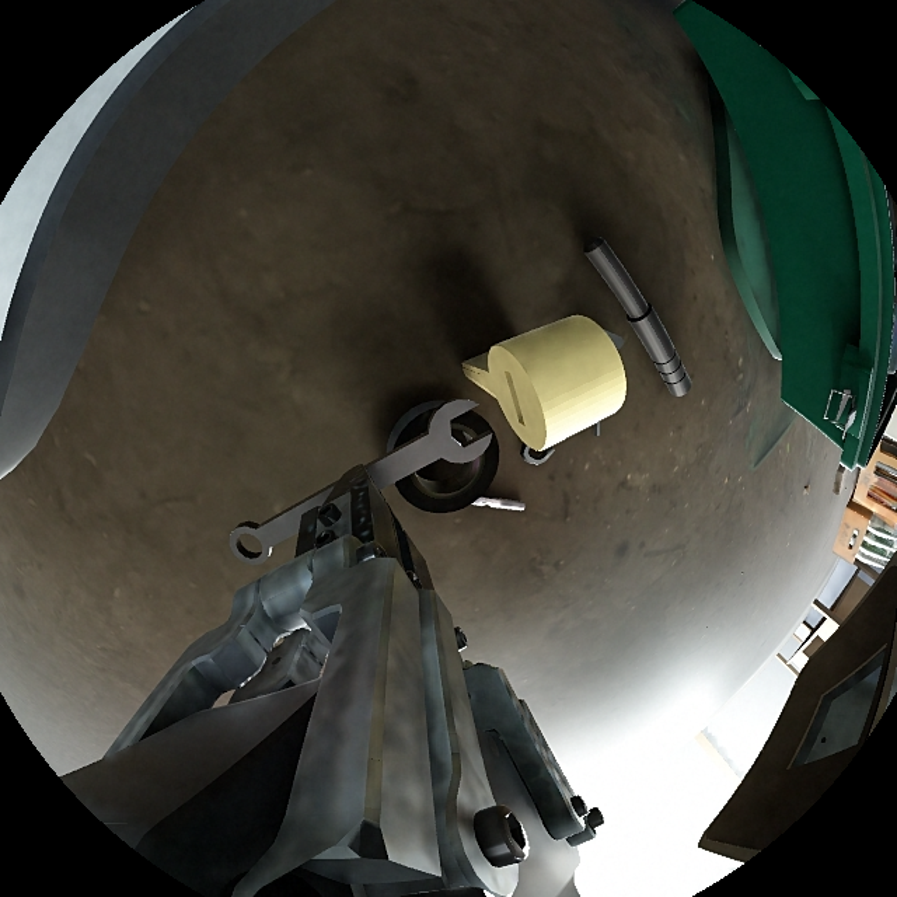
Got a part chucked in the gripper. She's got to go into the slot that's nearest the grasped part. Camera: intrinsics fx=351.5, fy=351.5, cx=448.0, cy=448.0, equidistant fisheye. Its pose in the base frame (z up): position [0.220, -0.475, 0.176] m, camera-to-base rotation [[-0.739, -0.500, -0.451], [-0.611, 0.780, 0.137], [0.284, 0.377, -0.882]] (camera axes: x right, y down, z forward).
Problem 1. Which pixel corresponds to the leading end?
(484, 417)

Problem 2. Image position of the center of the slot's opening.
(515, 398)

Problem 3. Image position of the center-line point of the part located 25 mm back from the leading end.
(419, 451)

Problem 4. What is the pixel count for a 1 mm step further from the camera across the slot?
0.9

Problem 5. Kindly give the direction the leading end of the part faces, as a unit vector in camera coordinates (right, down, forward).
[0.88, -0.47, 0.03]

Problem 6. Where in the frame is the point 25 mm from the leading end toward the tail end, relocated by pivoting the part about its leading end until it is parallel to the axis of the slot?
(418, 448)

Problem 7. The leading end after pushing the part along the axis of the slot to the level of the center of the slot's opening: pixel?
(524, 399)

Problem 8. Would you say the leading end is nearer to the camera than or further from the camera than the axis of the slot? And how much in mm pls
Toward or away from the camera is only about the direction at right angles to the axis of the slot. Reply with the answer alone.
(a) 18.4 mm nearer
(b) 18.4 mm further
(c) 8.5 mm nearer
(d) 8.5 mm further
c

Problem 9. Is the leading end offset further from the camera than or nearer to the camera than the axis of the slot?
Nearer

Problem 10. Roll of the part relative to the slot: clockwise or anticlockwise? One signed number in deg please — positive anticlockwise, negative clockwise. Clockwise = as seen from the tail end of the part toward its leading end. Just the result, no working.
+10

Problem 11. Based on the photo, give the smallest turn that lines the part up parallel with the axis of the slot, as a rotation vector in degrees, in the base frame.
[2, -1, -5]

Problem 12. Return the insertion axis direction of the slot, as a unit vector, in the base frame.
[-0.50, -0.86, 0.00]

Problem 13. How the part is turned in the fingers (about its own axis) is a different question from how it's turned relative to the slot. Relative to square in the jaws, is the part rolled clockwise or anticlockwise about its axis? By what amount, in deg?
10 degrees anticlockwise

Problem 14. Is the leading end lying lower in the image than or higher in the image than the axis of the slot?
Lower

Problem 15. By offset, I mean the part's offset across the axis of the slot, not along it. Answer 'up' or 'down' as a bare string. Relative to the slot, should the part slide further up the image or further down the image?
up

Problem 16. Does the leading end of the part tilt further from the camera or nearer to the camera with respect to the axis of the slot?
Nearer

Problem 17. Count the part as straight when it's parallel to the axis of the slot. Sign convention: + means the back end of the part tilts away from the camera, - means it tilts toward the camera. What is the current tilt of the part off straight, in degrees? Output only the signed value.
+4

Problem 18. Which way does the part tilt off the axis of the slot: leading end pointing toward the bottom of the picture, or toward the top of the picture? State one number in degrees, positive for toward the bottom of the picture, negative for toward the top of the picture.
-3

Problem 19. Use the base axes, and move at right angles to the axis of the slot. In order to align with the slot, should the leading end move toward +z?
No
